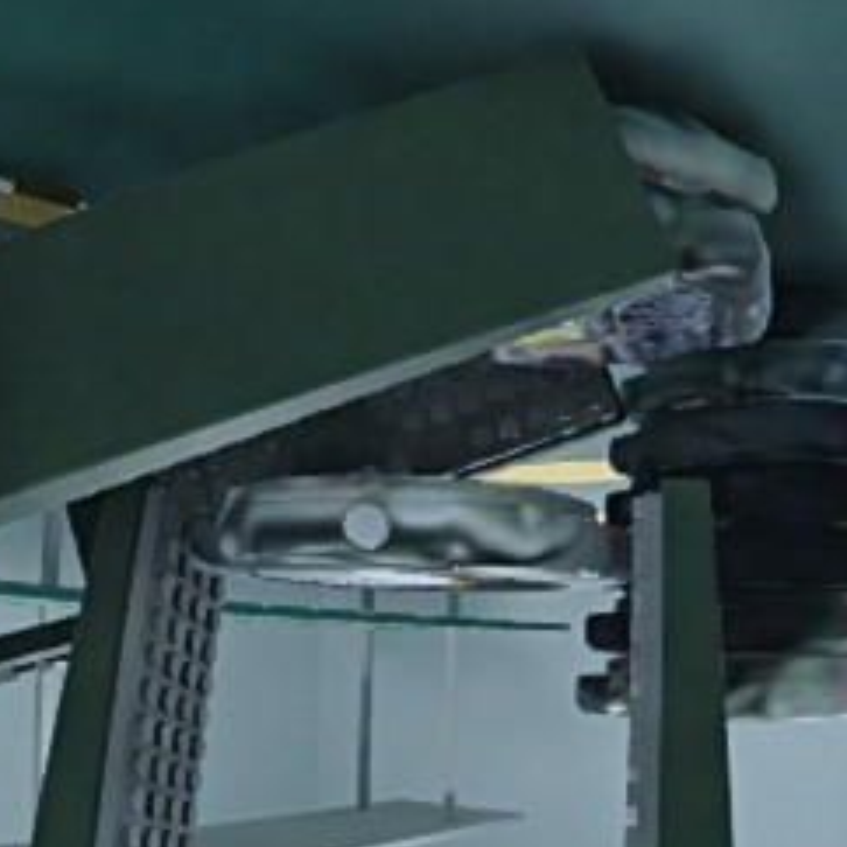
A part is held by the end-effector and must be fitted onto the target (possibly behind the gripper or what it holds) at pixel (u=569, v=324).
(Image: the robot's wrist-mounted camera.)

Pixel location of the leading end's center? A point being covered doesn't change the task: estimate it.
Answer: (412, 501)
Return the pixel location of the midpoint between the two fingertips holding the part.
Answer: (412, 512)
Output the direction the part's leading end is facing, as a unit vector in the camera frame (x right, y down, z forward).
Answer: [0.03, -0.98, 0.21]
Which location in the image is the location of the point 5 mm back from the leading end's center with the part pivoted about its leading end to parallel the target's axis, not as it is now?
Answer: (411, 544)
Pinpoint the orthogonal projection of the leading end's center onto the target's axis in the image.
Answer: (569, 499)
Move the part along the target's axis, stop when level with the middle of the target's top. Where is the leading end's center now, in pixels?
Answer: (417, 332)
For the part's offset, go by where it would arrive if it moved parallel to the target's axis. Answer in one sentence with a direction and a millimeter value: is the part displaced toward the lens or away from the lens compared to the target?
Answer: It is displaced 4.1 mm away from the lens.
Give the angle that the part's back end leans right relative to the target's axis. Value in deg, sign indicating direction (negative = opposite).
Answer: -1
